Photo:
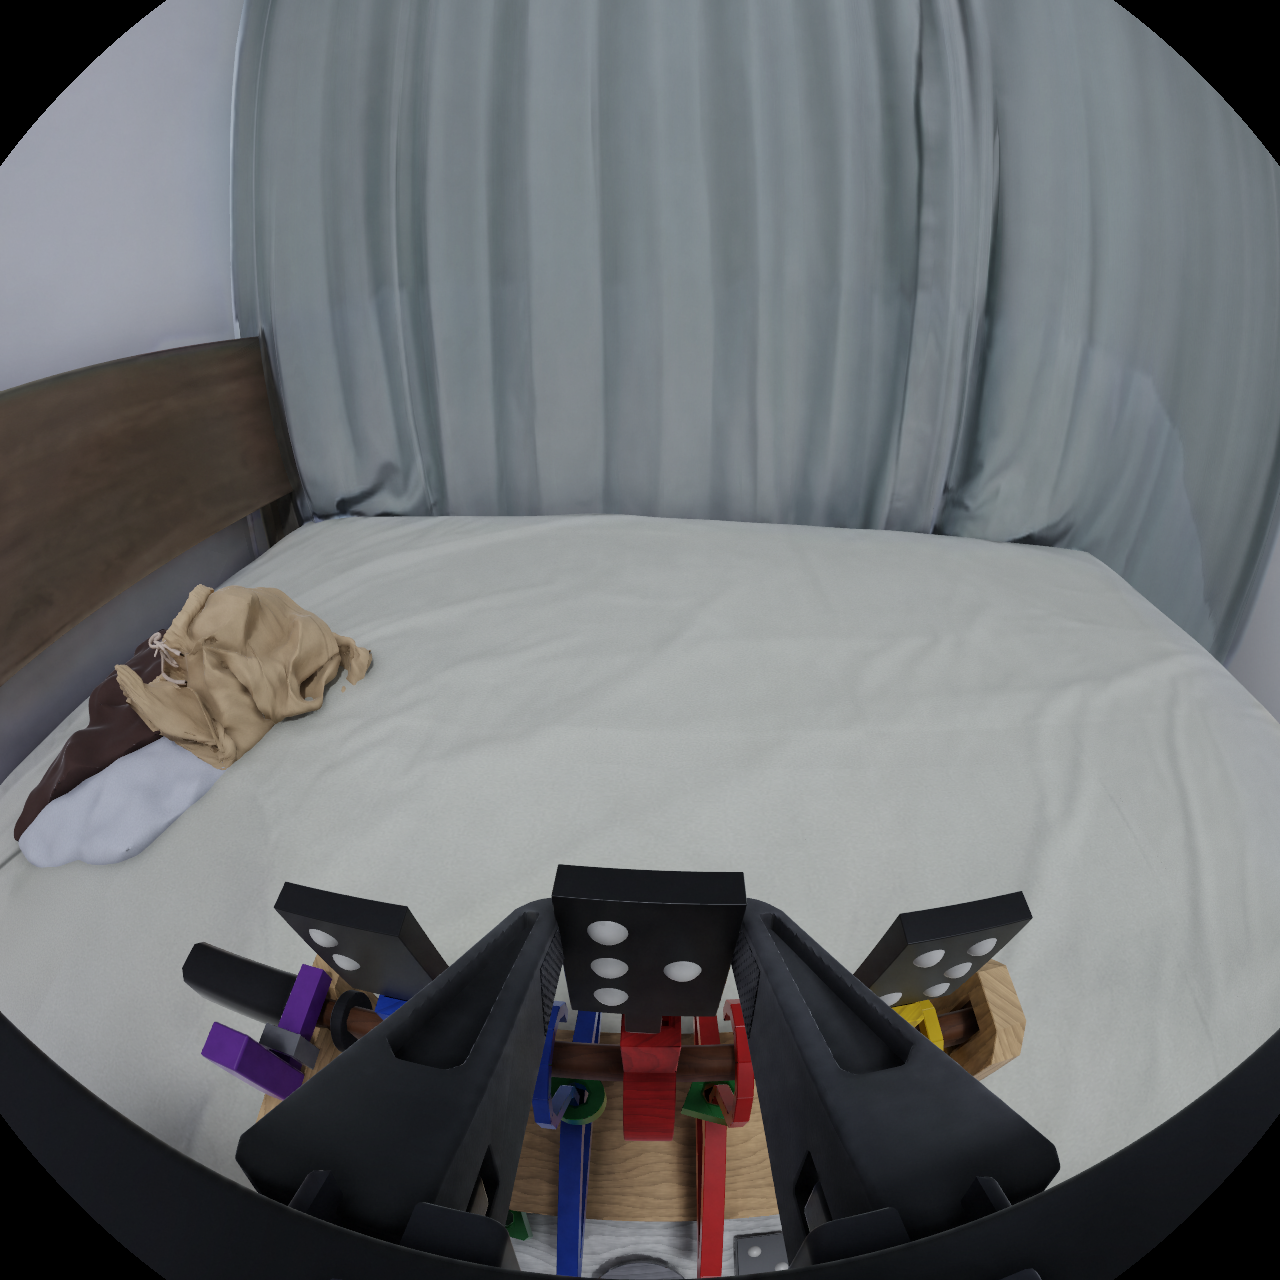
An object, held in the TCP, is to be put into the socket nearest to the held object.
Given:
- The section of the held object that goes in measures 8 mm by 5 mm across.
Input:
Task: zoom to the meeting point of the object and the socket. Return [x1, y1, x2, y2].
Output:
[560, 970, 700, 1110]
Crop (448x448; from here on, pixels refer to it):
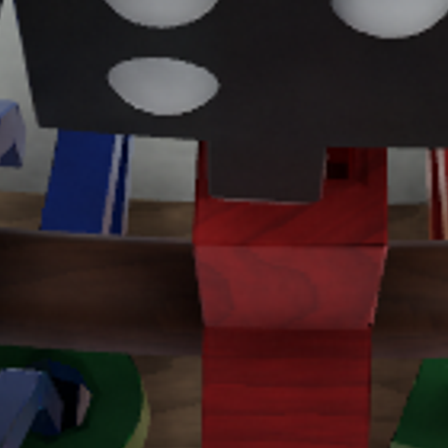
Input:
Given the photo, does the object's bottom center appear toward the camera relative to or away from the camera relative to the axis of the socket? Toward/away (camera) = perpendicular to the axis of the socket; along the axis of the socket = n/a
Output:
Toward
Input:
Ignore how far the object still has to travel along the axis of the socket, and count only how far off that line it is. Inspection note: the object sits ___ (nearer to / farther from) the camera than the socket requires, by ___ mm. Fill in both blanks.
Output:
Nearer to, 4.4 mm
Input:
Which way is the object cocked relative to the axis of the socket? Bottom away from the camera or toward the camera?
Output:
Toward
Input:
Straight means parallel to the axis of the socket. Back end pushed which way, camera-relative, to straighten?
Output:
Toward the camera.
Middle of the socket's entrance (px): (292, 138)
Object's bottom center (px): (265, 185)
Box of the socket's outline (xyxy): [222, 96, 360, 180]
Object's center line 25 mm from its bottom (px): (273, 33)
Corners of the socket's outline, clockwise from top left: (225, 96), (360, 98), (360, 180), (222, 178)
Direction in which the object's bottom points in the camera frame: [-0.01, 0.90, 0.44]
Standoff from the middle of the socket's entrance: 1.3 mm
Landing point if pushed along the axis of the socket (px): (265, 190)
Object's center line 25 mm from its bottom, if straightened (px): (264, 58)
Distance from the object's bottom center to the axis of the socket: 4.8 mm
